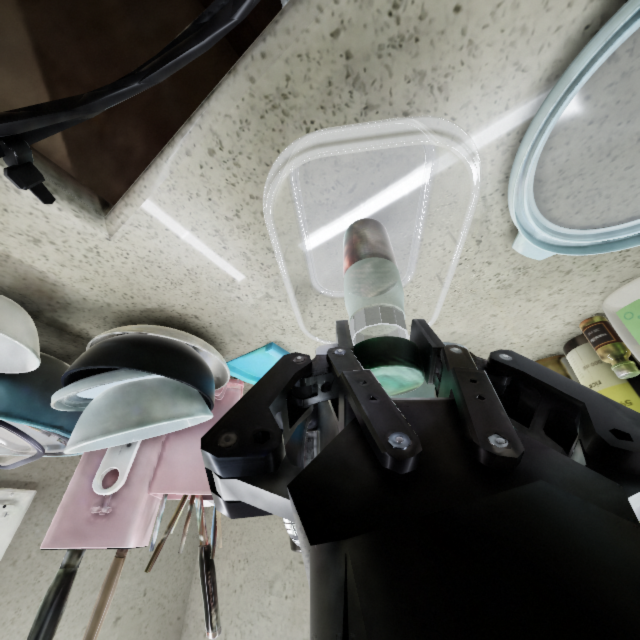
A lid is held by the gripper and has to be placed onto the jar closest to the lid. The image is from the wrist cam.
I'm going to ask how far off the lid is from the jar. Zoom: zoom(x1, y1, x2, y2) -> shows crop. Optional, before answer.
zoom(320, 280, 440, 400)
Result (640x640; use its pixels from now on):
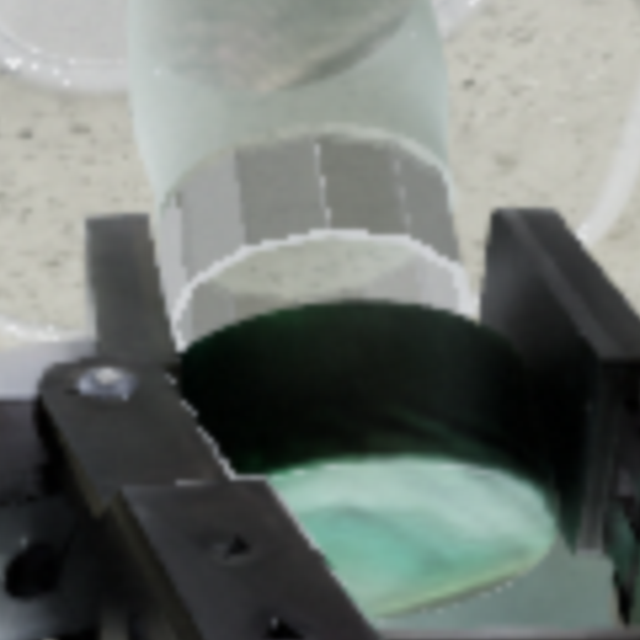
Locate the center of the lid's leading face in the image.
(331, 402)
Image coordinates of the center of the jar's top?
(318, 318)
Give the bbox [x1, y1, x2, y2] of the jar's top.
[169, 229, 472, 394]
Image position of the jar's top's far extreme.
(329, 392)
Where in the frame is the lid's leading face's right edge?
(533, 378)
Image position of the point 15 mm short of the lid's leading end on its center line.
(350, 530)
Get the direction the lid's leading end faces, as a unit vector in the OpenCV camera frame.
[0.01, -0.80, 0.60]
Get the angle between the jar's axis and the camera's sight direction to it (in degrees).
58°
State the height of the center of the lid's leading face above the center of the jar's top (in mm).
16.2 mm
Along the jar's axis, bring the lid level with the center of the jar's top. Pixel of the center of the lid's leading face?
(313, 279)
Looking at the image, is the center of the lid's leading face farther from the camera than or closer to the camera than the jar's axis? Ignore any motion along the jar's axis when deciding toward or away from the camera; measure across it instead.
Closer
